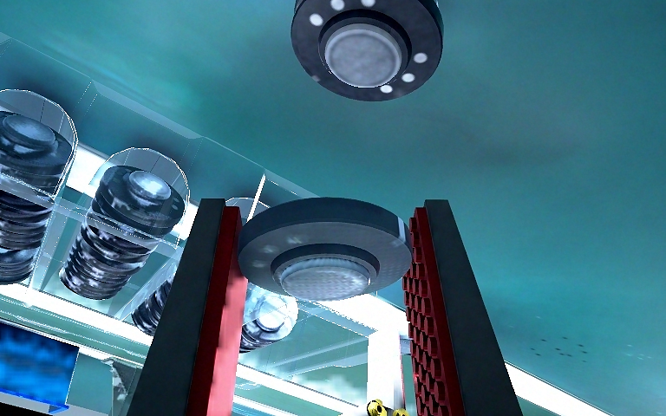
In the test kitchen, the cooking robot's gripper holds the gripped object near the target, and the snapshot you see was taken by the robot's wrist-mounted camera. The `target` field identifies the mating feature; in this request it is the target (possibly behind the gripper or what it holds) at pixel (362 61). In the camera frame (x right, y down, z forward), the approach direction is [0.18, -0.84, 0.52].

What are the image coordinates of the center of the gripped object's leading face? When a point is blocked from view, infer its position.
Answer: (324, 243)

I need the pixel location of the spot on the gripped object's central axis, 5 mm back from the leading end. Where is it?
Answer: (325, 265)

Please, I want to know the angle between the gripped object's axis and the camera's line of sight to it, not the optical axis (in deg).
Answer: 62

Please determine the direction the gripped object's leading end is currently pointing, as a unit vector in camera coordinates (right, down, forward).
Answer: [-0.02, -0.84, 0.54]

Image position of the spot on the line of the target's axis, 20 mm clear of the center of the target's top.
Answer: (348, 125)

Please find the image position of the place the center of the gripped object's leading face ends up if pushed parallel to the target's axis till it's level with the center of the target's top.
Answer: (355, 99)

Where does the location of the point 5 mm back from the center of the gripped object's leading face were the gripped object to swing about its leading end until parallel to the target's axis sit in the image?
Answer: (320, 264)

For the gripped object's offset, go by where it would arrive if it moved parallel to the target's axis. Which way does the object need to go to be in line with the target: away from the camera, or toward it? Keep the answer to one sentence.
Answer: It needs to go toward the camera.

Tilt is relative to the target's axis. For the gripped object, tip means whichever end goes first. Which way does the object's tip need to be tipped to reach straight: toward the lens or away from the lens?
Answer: Toward the lens, by 2°.

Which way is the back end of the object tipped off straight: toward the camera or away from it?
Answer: The back end is tipped toward the camera.

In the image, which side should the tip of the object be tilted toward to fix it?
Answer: Right

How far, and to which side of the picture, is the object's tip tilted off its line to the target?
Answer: 11° to the left

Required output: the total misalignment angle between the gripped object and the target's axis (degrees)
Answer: 11
